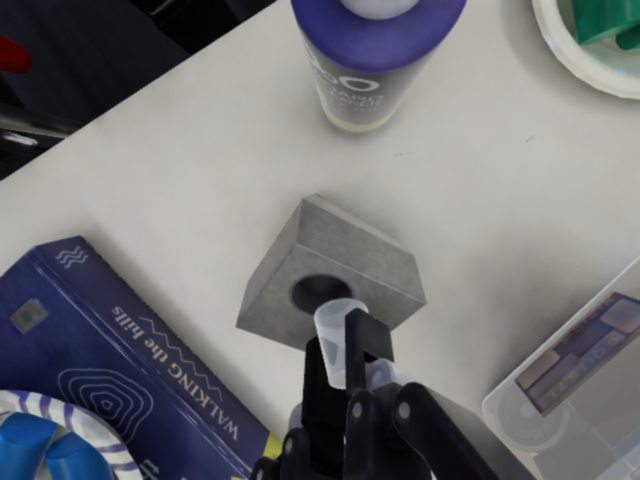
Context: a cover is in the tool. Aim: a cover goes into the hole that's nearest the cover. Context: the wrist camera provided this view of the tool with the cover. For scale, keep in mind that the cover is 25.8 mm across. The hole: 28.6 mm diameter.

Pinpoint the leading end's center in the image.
(341, 314)
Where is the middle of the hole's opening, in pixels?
(321, 296)
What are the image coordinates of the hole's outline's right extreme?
(352, 297)
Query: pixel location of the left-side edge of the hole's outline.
(291, 295)
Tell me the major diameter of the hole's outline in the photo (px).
61 px
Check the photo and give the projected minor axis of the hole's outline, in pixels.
40 px
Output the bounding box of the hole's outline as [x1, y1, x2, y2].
[291, 275, 352, 315]
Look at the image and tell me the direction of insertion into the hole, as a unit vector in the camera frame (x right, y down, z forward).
[0.04, -0.64, 0.77]
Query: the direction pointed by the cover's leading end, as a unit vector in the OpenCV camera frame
[-0.09, -0.70, 0.71]
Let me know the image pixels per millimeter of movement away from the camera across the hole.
1.4
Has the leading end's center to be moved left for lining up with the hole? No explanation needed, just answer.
yes
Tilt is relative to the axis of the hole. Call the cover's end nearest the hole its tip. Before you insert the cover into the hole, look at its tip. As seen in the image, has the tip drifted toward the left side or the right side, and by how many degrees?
The left side, 7 degrees
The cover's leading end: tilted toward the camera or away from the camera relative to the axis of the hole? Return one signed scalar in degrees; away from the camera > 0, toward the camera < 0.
-5
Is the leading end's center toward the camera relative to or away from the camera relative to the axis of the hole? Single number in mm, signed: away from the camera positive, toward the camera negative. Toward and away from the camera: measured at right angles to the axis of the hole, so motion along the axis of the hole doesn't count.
+9
